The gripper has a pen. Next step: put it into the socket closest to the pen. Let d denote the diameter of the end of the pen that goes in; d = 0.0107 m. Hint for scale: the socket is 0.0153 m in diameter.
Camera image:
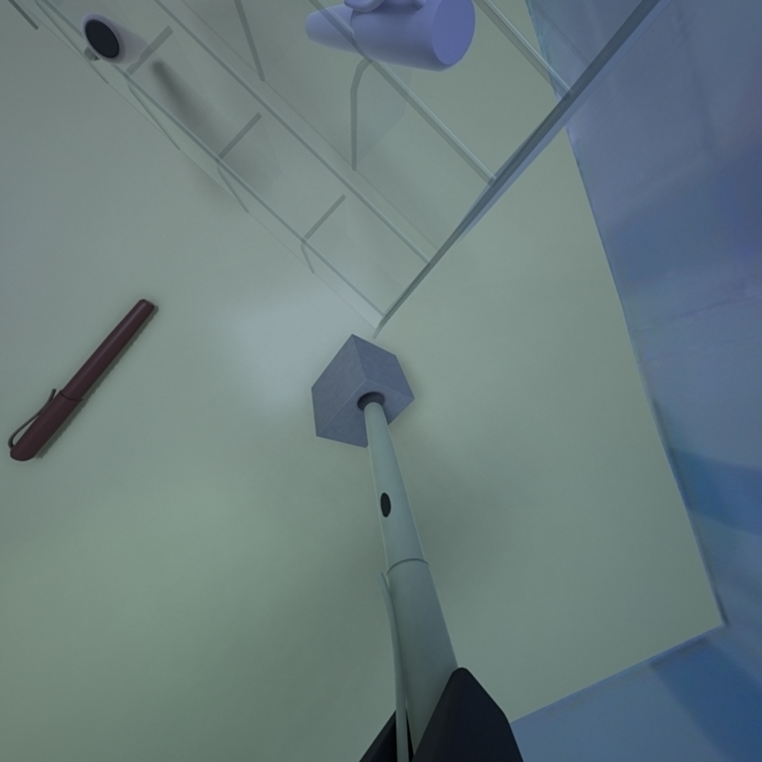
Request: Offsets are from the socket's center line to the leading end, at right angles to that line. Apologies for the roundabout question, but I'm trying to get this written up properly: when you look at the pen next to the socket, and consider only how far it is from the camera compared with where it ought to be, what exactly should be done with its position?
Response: Move it closer to the camera
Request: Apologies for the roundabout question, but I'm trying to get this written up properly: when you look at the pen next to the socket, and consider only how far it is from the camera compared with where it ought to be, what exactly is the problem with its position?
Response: It's too far from the camera
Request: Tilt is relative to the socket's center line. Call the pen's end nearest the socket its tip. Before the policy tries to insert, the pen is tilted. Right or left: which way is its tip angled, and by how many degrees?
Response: Right, 2.7 degrees
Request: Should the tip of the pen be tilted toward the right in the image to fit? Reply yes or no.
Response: no
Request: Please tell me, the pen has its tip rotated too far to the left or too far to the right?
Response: Too far to the right.
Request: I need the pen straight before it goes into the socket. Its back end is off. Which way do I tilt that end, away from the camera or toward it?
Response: Away from the camera.
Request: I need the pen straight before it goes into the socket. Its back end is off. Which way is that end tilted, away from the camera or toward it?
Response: Toward the camera.
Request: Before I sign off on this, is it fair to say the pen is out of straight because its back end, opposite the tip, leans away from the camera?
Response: No
